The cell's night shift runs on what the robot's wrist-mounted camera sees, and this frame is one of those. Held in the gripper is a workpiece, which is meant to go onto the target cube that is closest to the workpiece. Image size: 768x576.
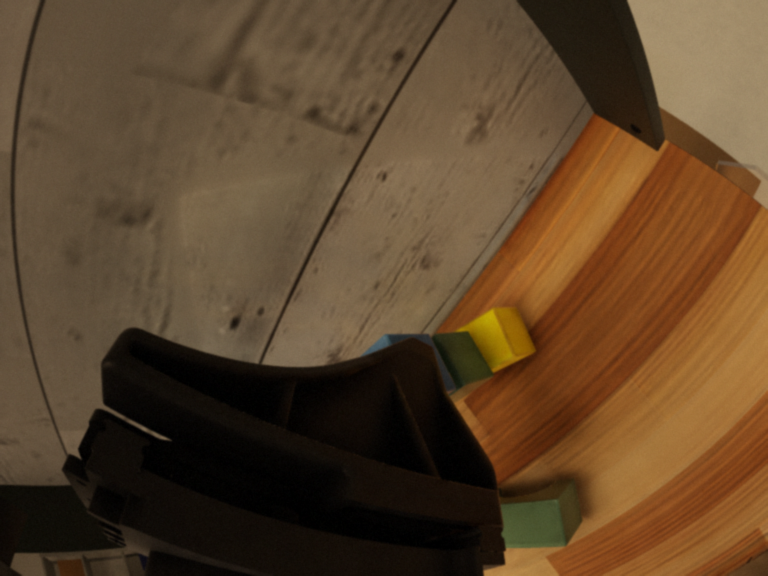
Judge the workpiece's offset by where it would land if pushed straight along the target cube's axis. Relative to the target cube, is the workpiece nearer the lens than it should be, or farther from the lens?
Nearer
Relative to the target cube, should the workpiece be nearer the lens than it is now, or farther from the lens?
Farther
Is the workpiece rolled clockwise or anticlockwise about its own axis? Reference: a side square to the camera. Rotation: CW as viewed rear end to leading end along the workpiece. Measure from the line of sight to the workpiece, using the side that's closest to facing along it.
anticlockwise
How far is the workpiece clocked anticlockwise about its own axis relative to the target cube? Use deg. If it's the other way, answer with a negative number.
-2
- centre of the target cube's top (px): (430, 373)
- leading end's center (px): (422, 375)
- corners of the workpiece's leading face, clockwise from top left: (391, 363), (429, 332), (458, 388), (415, 415)
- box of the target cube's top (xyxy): [399, 332, 465, 413]
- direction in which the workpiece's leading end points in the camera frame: [0.71, 0.09, 0.70]
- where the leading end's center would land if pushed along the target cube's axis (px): (432, 373)
